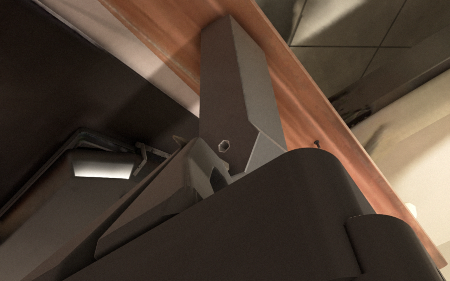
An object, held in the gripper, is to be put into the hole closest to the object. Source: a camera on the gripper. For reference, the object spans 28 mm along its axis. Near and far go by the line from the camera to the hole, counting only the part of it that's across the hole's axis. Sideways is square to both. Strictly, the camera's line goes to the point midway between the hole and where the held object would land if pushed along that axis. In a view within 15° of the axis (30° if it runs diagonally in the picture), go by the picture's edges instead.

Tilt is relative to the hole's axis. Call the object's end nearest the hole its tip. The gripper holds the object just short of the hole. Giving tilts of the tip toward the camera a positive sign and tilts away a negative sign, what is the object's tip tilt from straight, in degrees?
+4°
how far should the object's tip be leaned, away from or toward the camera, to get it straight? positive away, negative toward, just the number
+4°
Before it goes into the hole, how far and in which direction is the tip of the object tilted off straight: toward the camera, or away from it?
4° toward the camera
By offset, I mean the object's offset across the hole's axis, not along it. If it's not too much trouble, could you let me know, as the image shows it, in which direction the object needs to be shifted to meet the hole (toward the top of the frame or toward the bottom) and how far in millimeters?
Toward the top of the frame, 6.9 mm
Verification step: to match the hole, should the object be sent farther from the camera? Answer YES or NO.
YES
